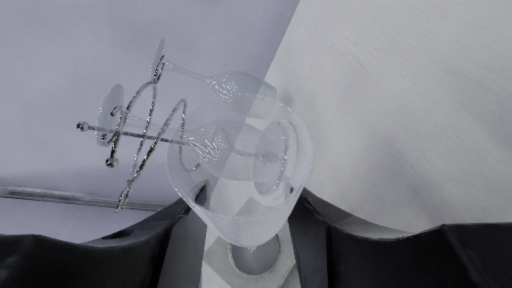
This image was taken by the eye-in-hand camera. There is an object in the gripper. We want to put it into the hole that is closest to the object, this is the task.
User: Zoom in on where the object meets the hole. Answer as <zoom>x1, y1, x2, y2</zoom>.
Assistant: <zoom>140, 128, 300, 288</zoom>
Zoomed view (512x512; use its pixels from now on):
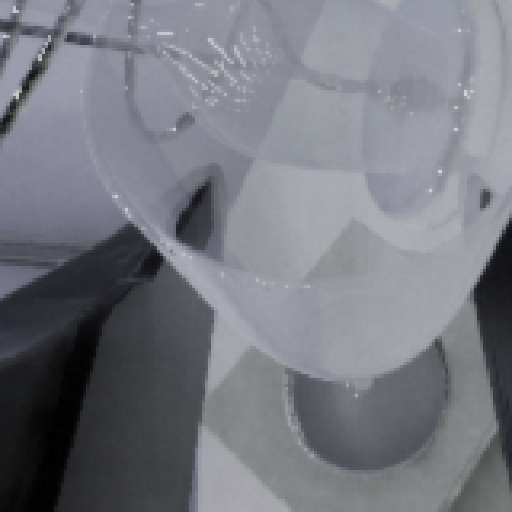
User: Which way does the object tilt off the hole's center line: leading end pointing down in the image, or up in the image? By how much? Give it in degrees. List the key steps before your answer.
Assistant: Leading end at (364, 384)
50 mm back along its center line: (359, 351)
If it were straight, that would be at (343, 345)
The difference has a component of 6.5 px down in the image
At about 3.58 px/mm, that's 6.5 / 3.58 = 1.8 mm
Its back end leans asin(1.8 / 50) = 2° that way, so its leading end points up in the image
Final answer: up, 2 deg
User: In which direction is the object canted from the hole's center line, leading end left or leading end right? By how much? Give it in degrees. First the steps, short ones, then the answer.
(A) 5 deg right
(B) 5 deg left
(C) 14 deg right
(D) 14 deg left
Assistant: Leading end at (364, 384)
50 mm back along its center line: (359, 351)
If it were straight, that would be at (343, 345)
The difference has a component of 15.8 px right
At about 3.4 px/mm, that's 15.8 / 3.4 = 4.6 mm
Its back end leans asin(4.6 / 50) = 5° that way, so its leading end points left
Final answer: B
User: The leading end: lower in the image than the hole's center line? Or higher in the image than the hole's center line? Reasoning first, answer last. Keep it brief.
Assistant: Leading end at (364, 384), hole at (365, 376)
Gap along the axis ≈ 5.5 mm
Pushed straight in, it lands at (365, 387)
Its miss has a component of 11.1 px down in the image
Scale that way ≈ 3.02 px/mm
Offset = 11.1 / 3.02 = 3.7 mm
Final answer: lower
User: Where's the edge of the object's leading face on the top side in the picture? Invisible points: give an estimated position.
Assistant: (364, 301)
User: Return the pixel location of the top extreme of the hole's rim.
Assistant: (366, 293)
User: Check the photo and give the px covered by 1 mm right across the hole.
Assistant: 2.8
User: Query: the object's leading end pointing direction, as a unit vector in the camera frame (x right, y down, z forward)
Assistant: [0.02, 0.56, 0.83]
